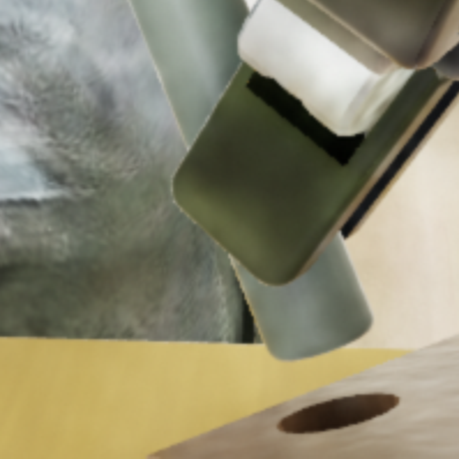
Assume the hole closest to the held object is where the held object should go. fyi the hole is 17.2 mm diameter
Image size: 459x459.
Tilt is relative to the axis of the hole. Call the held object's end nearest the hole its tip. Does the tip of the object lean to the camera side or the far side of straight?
It leans to the far side, by 1.8°.
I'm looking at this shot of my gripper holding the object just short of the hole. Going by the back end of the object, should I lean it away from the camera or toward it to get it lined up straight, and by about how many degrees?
Away from the camera, 1.8°
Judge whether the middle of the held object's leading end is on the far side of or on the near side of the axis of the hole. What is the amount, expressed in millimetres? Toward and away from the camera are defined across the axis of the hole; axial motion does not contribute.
far side, 2 mm
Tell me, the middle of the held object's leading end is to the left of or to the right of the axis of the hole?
right
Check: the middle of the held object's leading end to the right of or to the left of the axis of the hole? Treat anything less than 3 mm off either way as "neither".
neither
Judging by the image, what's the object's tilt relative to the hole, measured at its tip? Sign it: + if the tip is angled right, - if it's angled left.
5.2°
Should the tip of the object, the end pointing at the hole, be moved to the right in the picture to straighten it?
No
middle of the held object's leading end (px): [324, 344]
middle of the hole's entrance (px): [337, 412]
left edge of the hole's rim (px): [276, 426]
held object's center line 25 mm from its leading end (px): [258, 180]
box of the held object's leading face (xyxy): [273, 323, 377, 365]
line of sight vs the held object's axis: 78.8 deg
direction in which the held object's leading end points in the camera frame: [0.36, 0.93, -0.10]
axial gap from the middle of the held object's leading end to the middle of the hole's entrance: 9 mm
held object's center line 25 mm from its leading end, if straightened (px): [273, 175]
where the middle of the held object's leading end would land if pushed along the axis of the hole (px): [343, 408]
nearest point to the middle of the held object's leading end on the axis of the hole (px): [318, 347]
